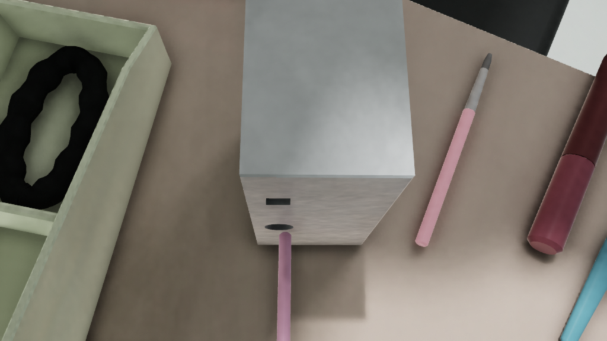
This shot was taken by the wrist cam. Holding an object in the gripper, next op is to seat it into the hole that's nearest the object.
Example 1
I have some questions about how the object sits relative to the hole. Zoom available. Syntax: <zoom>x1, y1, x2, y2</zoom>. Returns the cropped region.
<zoom>220, 200, 350, 330</zoom>
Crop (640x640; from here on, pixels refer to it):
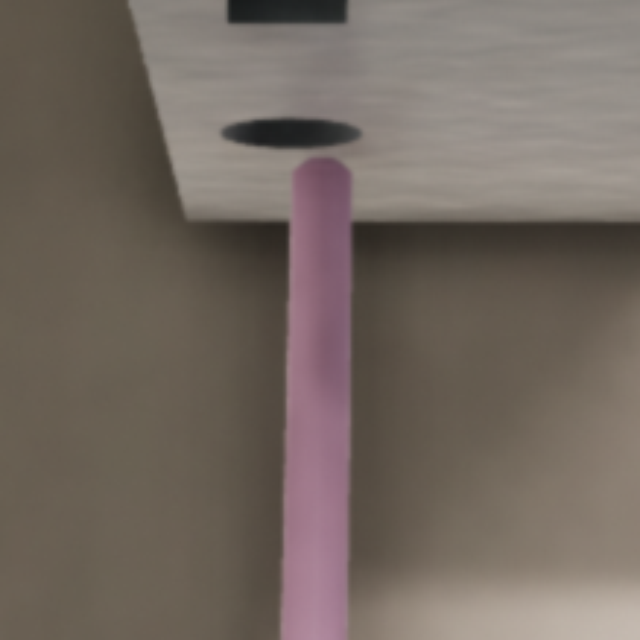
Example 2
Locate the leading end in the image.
(322, 163)
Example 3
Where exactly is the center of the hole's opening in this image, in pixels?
(291, 133)
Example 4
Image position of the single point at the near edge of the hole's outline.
(291, 118)
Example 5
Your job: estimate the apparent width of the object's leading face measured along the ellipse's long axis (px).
60 px
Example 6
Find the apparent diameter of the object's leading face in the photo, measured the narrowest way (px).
22 px
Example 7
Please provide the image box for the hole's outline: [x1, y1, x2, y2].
[220, 118, 362, 148]
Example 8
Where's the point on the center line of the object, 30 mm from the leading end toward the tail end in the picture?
(315, 581)
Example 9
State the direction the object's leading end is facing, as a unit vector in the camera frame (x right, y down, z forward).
[0.00, -0.88, 0.48]
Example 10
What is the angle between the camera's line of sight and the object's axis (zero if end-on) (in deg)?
68 degrees
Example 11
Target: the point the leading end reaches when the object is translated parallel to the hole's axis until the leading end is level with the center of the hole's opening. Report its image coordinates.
(322, 146)
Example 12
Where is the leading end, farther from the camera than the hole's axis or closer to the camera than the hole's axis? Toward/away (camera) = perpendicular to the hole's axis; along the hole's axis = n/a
farther
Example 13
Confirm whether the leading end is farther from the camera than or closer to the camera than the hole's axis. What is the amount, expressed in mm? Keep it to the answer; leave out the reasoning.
farther, 4 mm
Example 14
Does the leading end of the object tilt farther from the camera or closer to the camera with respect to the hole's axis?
farther
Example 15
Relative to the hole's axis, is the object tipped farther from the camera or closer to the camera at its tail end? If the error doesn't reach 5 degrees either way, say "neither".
closer
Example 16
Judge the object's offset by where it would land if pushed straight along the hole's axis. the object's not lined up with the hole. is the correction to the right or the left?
to the left
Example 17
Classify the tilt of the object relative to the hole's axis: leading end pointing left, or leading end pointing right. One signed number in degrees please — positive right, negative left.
1
